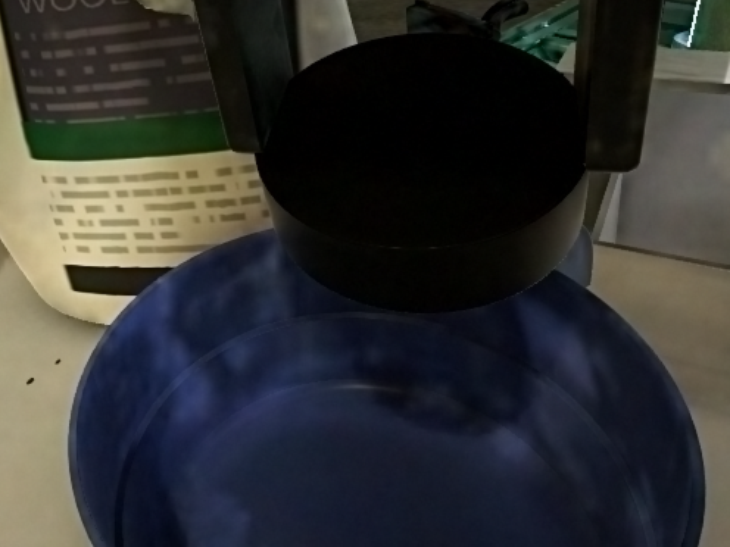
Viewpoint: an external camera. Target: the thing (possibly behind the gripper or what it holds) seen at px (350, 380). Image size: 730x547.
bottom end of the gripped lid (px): (415, 189)
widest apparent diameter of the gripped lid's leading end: 313 px
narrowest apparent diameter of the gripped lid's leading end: 219 px
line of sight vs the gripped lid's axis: 43°
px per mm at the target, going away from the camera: 4.1
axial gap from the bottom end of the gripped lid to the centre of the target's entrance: 36.3 mm
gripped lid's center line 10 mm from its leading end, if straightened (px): (413, 136)
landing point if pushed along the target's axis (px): (422, 353)
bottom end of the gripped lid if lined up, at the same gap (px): (334, 216)

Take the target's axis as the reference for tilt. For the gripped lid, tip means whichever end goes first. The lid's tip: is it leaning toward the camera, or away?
away

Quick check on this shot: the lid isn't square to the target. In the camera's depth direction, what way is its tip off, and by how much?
Away from the camera, 15°

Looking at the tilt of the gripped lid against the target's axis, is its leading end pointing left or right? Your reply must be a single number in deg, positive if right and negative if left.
3

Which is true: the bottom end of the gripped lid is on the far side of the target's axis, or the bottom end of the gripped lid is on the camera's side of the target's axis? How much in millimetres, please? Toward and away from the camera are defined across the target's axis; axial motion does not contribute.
7.2 mm to the far side
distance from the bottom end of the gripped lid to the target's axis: 15.1 mm
